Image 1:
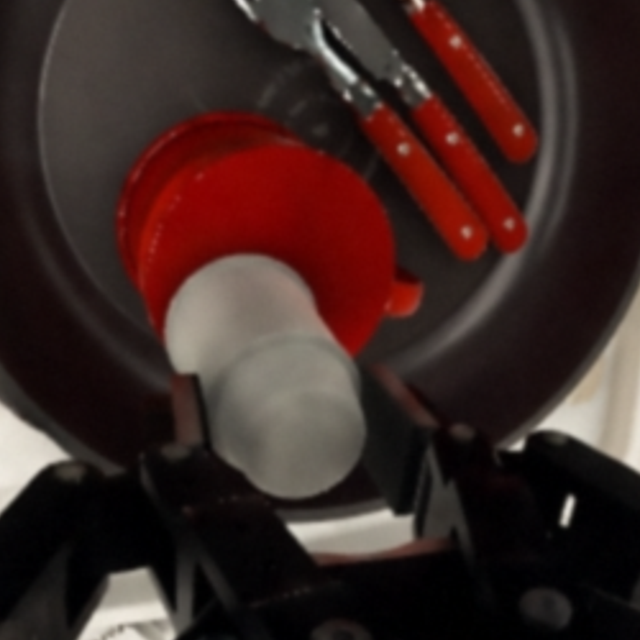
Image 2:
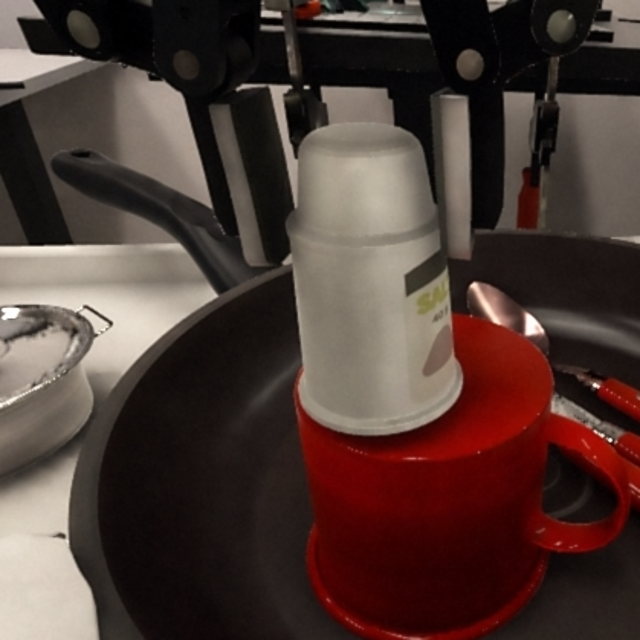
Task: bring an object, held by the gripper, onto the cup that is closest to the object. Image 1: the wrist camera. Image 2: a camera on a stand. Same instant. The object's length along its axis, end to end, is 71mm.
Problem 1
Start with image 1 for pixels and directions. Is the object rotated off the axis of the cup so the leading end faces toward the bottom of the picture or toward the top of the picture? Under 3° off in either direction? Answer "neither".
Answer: neither
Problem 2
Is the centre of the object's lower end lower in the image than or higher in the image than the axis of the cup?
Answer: Lower
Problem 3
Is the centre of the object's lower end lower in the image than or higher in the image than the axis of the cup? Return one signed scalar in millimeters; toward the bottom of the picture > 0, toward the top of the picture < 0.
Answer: 14
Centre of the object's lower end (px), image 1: (241,328)
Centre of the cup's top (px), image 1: (276,277)
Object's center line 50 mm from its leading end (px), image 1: (283,405)
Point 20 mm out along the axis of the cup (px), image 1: (294,298)
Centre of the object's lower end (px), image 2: (382,383)
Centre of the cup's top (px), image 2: (427,372)
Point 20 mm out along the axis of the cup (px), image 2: (425,317)
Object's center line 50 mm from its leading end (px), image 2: (368,220)
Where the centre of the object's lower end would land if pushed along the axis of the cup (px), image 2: (384,398)
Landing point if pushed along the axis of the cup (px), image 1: (238,321)
